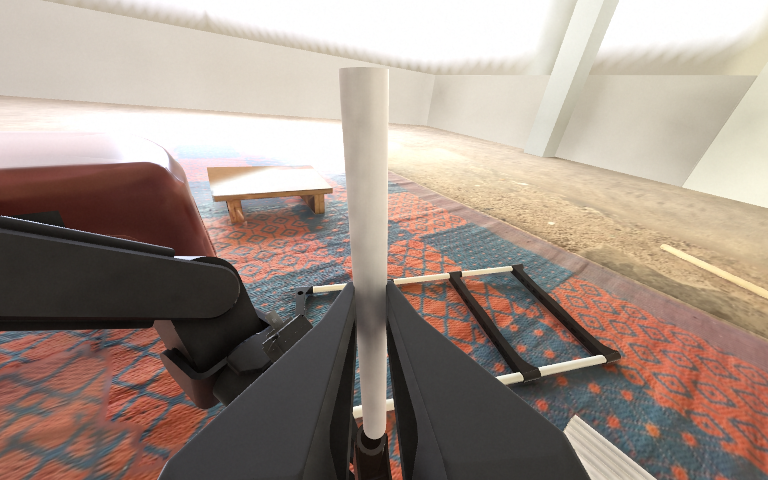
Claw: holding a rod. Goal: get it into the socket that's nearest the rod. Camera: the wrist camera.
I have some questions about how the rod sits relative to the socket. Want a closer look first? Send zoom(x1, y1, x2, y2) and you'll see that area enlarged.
zoom(340, 370, 450, 480)
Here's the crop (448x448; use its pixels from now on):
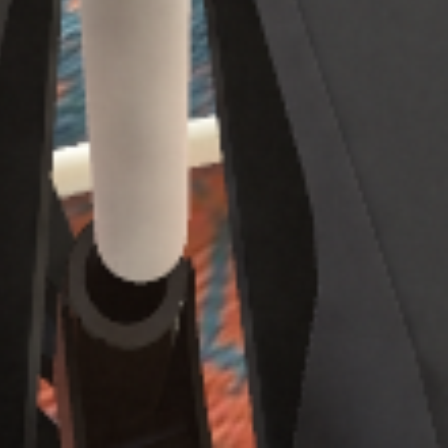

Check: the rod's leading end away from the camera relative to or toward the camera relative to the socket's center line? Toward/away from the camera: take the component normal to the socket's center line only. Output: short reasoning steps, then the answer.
Leading end at [141, 229], socket at [126, 273]
Gap along the axis ≈ 22.6 mm
Pushed straight in, it lands at [128, 305]
Its miss has a component of 30.5 px toward the camera
Scale that way ≈ 7.37 px/mm
Offset = 30.5 / 7.37 = 4.1 mm
=> toward

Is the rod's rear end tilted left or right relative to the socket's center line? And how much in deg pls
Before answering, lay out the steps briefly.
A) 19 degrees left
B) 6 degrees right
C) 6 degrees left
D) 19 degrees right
Leading end at [141, 229]
50 mm back along its center line: [134, 10]
If it were straight, that would be at [179, 15]
The difference has a component of 44.9 px left
At about 8.2 px/mm, that's 44.9 / 8.2 = 5.5 mm
Its rear end leans asin(5.5 / 50) = 6° that way, so its leading end points right
=> C

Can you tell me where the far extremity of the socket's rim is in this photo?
[134, 226]

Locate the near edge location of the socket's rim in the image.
[117, 323]

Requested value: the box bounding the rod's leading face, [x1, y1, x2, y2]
[95, 180, 187, 281]

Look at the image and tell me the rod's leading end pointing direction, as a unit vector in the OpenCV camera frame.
[0.00, 0.88, 0.48]

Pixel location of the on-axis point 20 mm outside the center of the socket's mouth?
[138, 206]
